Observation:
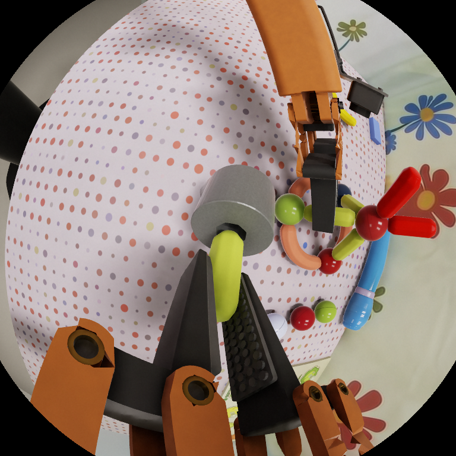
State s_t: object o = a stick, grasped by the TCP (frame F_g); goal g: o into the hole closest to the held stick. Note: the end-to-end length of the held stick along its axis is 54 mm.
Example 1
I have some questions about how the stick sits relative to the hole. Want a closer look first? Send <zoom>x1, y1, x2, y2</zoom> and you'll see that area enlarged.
<zoom>160, 190, 300, 330</zoom>
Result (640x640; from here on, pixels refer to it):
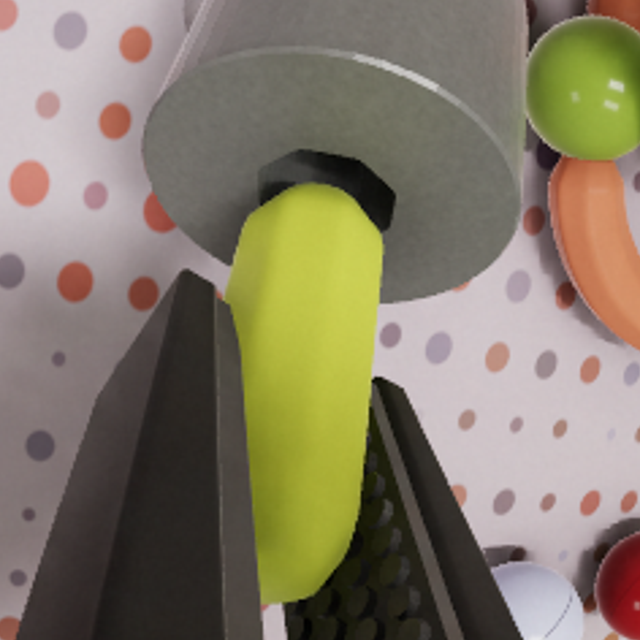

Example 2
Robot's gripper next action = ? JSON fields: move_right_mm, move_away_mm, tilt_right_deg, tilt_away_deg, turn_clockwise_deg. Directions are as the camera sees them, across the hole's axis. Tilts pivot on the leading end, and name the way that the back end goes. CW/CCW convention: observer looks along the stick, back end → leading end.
{"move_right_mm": 0.5, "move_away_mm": -1.6, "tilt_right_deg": -2, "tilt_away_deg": 13, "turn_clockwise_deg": 0}

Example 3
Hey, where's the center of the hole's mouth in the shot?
x=325, y=199

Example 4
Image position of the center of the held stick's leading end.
x=317, y=217

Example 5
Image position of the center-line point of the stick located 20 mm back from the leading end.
x=298, y=324

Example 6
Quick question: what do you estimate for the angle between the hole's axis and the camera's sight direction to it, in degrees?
51.8

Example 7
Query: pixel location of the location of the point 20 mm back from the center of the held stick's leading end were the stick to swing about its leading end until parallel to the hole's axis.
x=285, y=344

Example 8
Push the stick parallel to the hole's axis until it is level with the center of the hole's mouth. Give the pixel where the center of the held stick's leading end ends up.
x=320, y=205

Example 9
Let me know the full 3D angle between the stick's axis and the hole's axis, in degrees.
13.5
